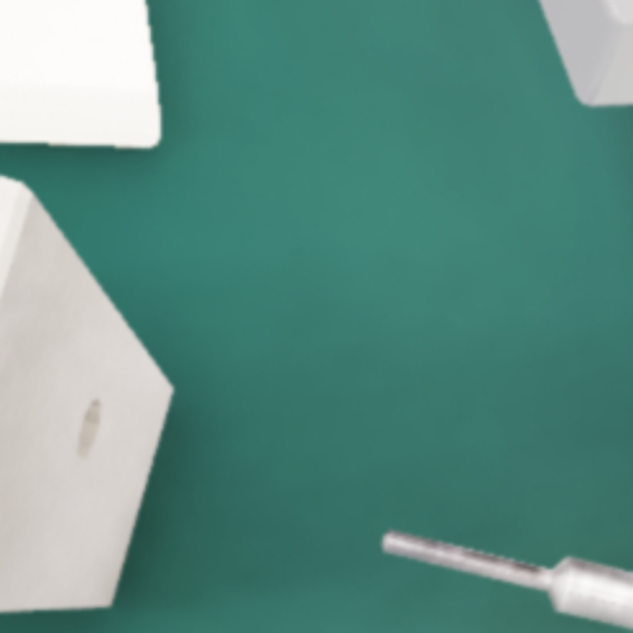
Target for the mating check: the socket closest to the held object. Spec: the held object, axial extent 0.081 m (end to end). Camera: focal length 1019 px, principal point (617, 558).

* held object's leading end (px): (383, 539)
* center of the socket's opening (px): (89, 429)
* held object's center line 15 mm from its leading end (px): (524, 574)
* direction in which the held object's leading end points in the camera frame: [-0.94, -0.24, -0.24]
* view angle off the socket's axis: 77 degrees
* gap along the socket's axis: 30 mm
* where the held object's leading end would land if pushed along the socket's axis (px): (70, 460)

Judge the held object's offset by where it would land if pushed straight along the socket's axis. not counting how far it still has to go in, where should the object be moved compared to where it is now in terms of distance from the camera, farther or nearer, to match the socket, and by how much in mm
farther, 4 mm

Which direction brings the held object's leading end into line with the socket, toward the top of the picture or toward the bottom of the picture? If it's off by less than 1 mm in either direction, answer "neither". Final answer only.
up

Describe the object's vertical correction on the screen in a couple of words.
Move it up

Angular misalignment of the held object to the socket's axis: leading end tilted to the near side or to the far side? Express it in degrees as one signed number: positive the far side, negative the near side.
1
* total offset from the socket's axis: 5 mm
